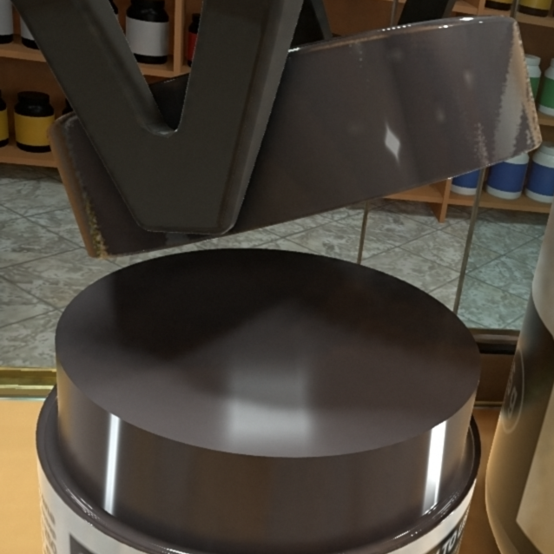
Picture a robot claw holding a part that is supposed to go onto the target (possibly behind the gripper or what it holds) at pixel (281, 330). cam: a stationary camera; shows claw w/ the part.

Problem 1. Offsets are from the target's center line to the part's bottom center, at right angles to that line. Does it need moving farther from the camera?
No.
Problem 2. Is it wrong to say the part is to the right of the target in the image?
No
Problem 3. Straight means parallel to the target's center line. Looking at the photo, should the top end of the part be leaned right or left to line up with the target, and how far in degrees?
Right, 21°
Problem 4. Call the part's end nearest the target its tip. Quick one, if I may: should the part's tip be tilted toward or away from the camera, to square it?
Away
